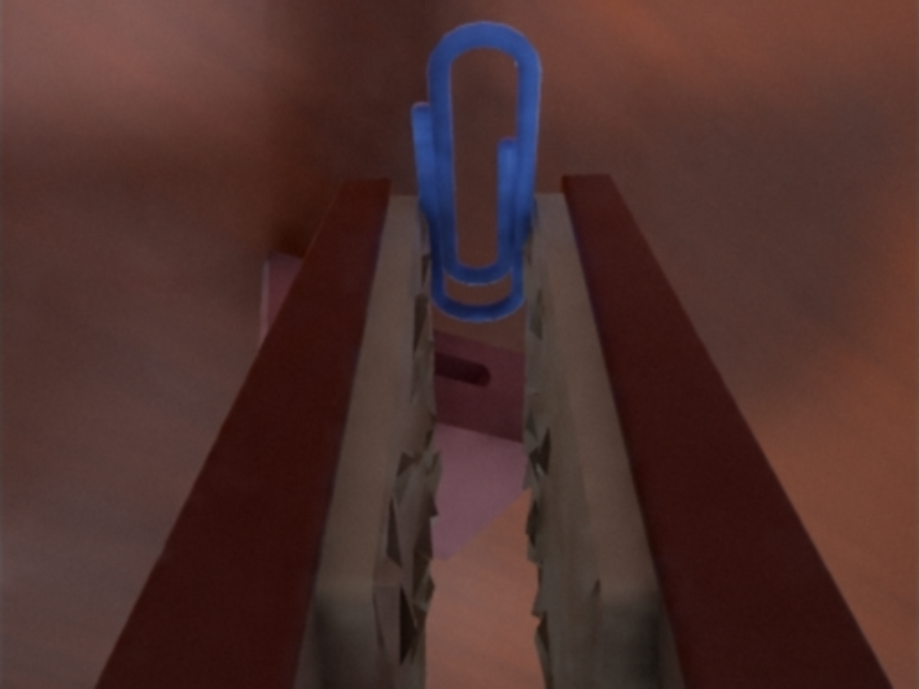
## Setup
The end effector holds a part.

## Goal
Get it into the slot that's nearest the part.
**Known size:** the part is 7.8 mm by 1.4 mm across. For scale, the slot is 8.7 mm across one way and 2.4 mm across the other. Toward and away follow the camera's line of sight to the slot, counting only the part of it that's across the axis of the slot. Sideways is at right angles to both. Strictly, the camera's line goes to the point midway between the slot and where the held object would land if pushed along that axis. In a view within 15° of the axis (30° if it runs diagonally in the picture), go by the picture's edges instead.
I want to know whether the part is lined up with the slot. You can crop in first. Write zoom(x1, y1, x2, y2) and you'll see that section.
zoom(190, 10, 740, 560)
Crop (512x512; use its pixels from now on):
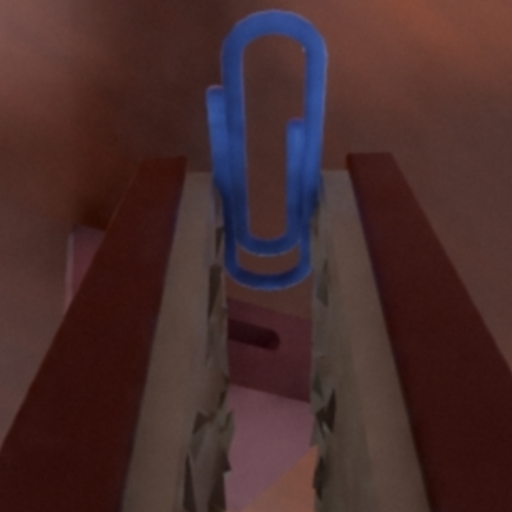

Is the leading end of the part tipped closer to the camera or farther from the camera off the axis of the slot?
farther

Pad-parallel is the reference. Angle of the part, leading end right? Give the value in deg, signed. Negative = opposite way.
0

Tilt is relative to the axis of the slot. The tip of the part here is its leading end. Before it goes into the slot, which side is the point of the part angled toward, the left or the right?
It's angled toward the right.
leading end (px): [268, 287]
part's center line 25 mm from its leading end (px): [264, 54]
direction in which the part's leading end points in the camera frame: [0.03, 0.56, 0.83]
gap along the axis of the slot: 7.0 mm
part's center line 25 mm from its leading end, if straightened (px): [436, 74]
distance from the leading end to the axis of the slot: 0.3 mm
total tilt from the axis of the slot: 26°
